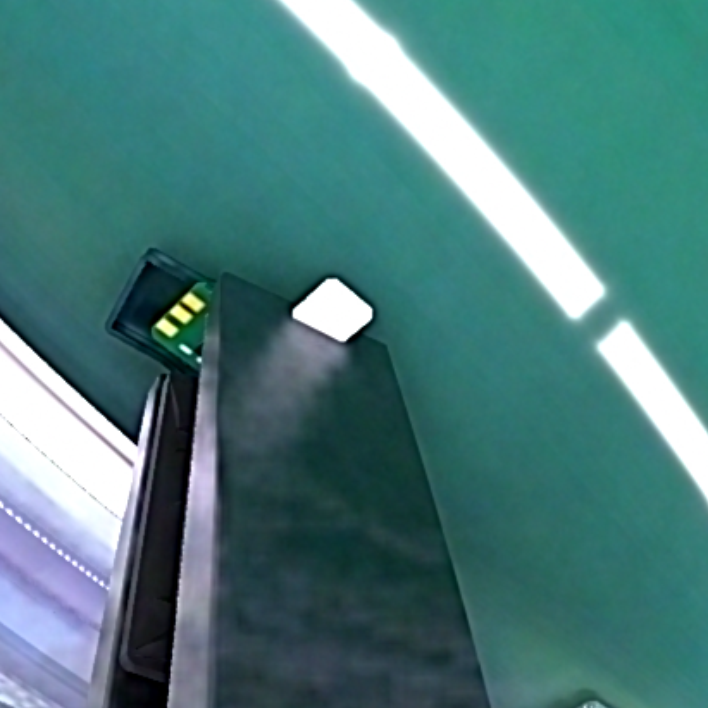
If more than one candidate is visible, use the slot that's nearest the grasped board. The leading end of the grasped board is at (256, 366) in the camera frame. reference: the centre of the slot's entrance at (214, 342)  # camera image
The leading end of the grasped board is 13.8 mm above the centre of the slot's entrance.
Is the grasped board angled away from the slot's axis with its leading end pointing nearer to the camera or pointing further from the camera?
Nearer
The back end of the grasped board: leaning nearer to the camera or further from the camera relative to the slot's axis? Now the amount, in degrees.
Further, 14°
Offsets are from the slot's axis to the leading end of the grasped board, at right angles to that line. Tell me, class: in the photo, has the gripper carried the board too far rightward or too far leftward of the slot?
It has carried it too far rightward.
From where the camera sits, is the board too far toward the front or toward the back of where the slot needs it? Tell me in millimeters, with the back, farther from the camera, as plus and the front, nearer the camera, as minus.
-4 mm
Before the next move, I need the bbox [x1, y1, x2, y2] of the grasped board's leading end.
[149, 278, 358, 439]
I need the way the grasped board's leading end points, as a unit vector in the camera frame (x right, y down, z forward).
[0.09, -0.45, 0.89]
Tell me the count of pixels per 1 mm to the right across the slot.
6.4
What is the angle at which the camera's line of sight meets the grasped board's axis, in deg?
38°
